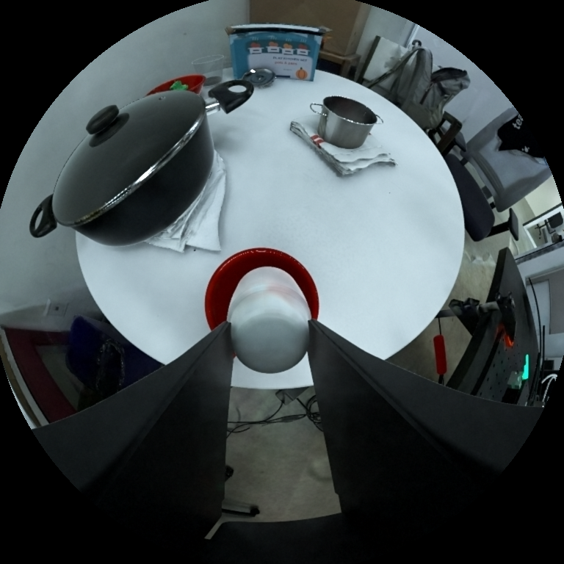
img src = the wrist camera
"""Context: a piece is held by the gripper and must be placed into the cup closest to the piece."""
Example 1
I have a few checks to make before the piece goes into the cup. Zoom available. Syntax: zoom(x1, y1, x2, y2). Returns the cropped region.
zoom(170, 170, 390, 390)
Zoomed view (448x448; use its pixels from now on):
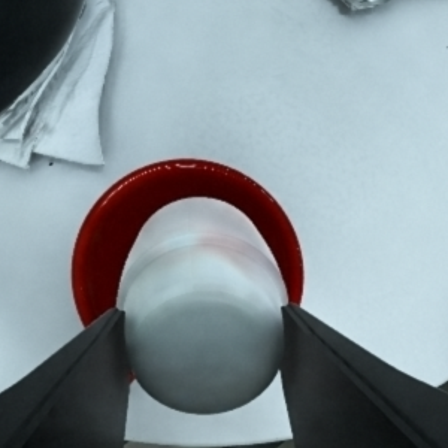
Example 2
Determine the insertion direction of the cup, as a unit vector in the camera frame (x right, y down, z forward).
[-0.07, 0.21, 0.98]
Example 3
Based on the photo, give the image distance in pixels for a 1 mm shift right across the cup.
2.6
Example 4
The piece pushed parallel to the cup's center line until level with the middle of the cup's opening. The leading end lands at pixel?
(198, 267)
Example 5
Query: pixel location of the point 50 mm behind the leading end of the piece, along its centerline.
(204, 334)
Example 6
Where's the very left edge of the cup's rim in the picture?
(81, 268)
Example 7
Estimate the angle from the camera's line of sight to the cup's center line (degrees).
6 degrees
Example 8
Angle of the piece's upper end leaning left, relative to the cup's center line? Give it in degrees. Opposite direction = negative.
-1
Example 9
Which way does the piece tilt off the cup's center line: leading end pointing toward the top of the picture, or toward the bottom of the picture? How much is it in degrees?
up, 27 degrees
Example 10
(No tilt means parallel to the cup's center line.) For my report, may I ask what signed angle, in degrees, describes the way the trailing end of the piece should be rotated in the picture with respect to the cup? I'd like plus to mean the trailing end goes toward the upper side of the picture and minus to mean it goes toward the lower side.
+27°
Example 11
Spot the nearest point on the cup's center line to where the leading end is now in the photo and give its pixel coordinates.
(186, 265)
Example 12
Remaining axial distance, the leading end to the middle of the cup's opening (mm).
Hard to tell when looking along the axis: about 12 to 28 mm. A side view would help.
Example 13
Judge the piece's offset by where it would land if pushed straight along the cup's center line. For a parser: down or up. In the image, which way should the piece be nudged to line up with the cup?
down
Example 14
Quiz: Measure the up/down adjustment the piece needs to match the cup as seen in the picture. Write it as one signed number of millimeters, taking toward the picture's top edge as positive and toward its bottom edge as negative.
-1.3 mm
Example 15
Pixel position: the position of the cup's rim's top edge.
(189, 167)
